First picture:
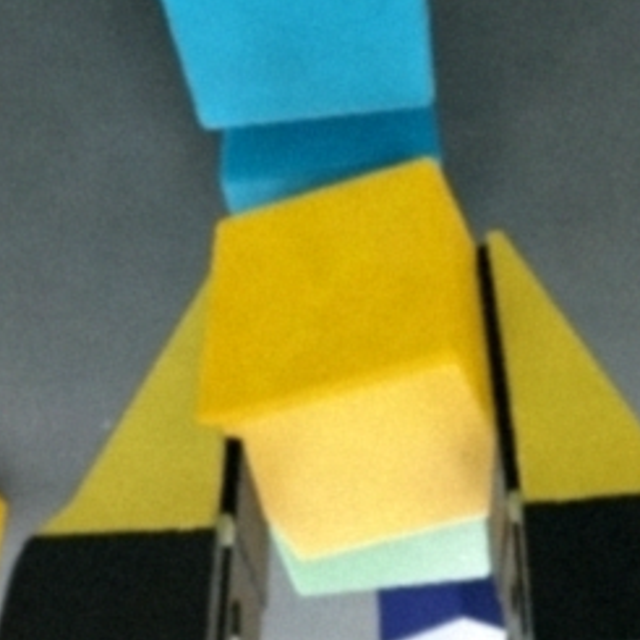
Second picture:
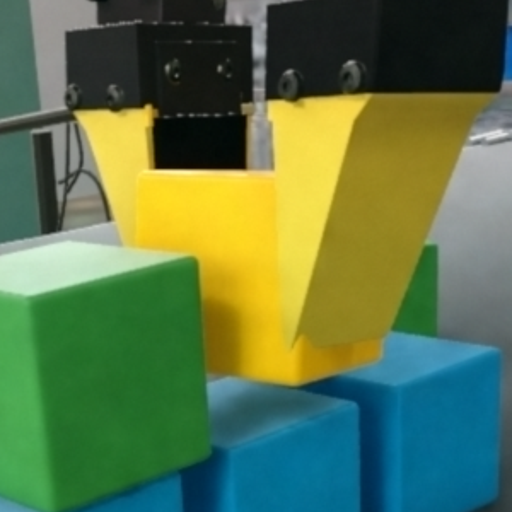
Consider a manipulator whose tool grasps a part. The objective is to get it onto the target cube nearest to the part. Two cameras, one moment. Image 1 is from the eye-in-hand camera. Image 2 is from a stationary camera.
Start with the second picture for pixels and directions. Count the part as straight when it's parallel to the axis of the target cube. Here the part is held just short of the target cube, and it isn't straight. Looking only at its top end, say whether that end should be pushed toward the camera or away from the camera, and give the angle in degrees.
Toward the camera, 6°

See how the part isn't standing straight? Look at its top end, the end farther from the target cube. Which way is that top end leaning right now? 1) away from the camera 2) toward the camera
1

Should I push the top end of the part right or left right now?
Left

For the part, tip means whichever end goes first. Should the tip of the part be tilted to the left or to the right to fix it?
The tip should be tilted to the right.

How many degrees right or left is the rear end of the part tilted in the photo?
6° right.

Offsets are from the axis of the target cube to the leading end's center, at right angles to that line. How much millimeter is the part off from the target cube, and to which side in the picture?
5 mm to the right
